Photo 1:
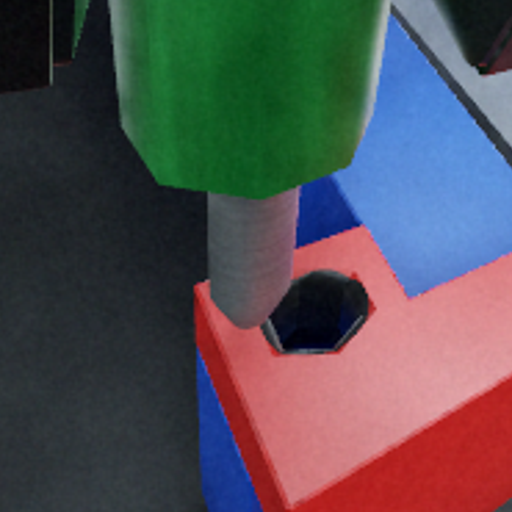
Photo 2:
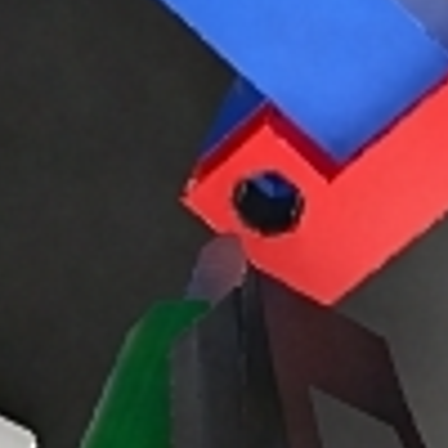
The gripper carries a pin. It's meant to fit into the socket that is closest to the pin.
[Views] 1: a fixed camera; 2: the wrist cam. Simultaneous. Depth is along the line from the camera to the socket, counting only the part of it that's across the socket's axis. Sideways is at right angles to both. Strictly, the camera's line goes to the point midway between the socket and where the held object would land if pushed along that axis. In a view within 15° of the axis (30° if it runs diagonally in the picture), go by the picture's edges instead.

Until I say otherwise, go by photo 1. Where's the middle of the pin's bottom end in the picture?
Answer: (250, 316)
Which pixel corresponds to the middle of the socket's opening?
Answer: (316, 310)
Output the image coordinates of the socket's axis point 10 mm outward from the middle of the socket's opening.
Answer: (324, 246)
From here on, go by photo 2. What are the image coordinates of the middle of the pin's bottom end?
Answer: (231, 239)
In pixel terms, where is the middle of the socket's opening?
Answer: (267, 204)
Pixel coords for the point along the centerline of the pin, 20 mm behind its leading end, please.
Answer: (200, 329)
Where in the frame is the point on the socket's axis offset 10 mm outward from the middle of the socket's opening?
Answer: (253, 244)
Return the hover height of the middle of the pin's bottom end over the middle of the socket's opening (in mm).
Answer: 3.0
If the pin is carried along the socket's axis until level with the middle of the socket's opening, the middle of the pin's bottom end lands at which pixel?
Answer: (235, 227)
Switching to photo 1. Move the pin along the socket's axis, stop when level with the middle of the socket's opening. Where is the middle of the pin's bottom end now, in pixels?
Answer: (249, 334)
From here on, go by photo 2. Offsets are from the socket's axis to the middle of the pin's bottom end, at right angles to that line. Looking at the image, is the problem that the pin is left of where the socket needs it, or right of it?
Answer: It's left of it.
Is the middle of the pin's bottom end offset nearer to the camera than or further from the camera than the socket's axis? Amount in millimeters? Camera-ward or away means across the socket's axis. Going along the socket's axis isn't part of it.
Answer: 4.9 mm further
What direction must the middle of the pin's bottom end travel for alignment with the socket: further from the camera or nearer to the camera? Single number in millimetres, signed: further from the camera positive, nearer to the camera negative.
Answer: -4.9
